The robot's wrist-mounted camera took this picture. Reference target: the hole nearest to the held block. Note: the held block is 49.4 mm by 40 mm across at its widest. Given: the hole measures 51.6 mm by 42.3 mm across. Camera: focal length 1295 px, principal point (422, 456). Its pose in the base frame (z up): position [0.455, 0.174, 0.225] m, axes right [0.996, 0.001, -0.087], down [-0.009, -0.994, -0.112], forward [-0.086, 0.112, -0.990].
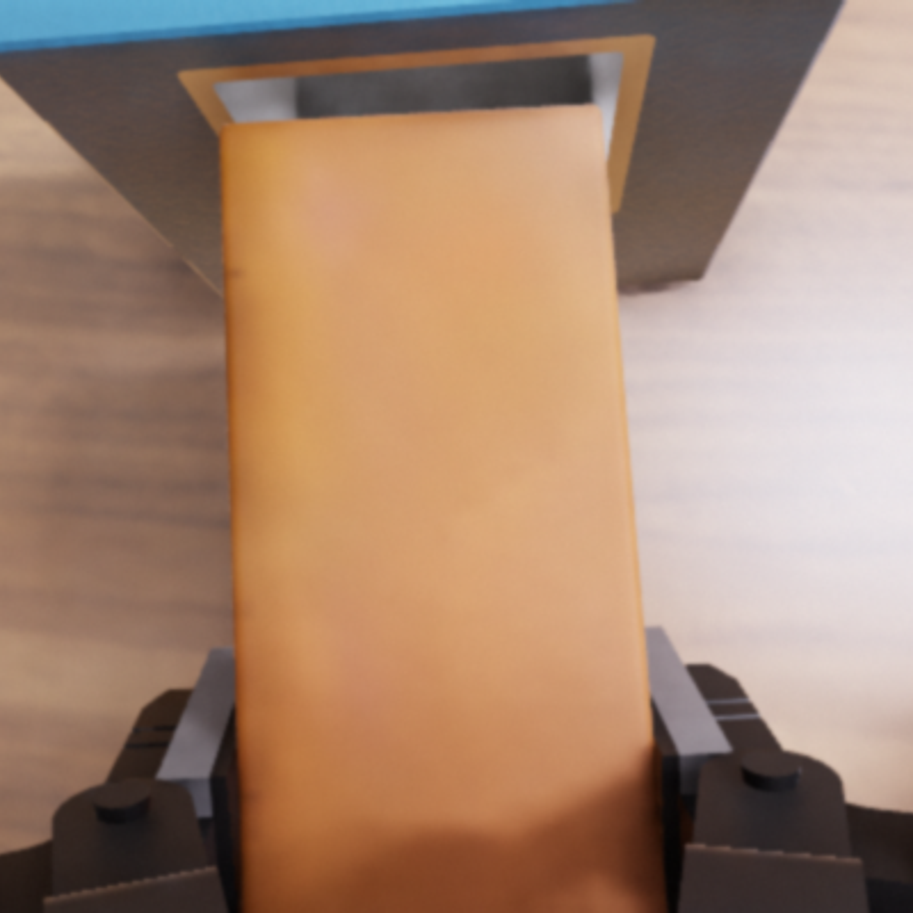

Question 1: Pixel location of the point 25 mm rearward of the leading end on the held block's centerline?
(423, 395)
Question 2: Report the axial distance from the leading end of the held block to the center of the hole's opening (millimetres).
4.4
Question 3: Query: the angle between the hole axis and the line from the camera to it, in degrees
70
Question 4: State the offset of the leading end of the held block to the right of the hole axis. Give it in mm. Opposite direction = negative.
-2.9
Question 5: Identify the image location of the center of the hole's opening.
(434, 154)
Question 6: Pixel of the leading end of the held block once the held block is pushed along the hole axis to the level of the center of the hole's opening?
(410, 161)
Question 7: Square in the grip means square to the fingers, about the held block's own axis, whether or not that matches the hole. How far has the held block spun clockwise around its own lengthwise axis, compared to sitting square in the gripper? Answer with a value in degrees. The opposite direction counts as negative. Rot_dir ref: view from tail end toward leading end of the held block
0
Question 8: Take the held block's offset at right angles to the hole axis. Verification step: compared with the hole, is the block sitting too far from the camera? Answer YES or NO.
YES
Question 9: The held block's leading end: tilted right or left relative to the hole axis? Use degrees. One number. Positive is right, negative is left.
-1
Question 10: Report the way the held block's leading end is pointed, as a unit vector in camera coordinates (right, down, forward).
[-0.05, -0.98, 0.17]
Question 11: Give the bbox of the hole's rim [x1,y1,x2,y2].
[210, 51, 624, 227]
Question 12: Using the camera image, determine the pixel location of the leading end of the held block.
(412, 196)
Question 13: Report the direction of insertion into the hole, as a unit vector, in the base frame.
[-0.04, 1.00, 0.00]
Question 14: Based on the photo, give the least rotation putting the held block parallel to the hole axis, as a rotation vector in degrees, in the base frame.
[3, 0, -1]
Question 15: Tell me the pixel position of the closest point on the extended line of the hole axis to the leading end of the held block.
(436, 189)
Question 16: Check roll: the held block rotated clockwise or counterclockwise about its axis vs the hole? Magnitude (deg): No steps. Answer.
5° clockwise
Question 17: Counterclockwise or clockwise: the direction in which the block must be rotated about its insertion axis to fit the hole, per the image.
counterclockwise
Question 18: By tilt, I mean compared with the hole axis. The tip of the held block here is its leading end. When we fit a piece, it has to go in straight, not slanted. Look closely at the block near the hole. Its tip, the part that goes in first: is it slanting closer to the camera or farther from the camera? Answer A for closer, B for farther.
B
